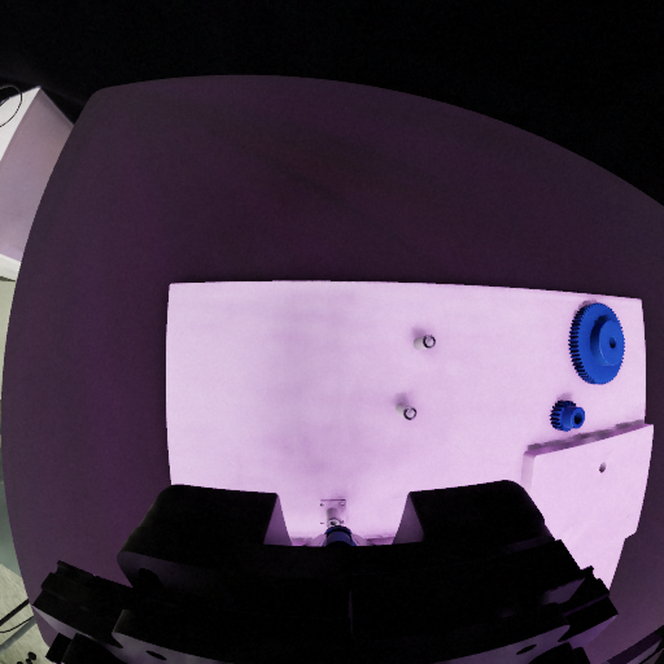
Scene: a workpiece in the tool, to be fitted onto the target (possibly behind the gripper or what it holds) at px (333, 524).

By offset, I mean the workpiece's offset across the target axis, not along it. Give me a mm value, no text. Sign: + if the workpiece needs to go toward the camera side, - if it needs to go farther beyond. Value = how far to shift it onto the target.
-6.4
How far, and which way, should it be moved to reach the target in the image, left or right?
1.4 mm left
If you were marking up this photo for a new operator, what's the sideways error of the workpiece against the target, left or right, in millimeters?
Right, 1.4 mm
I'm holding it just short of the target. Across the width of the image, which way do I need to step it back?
To the left.
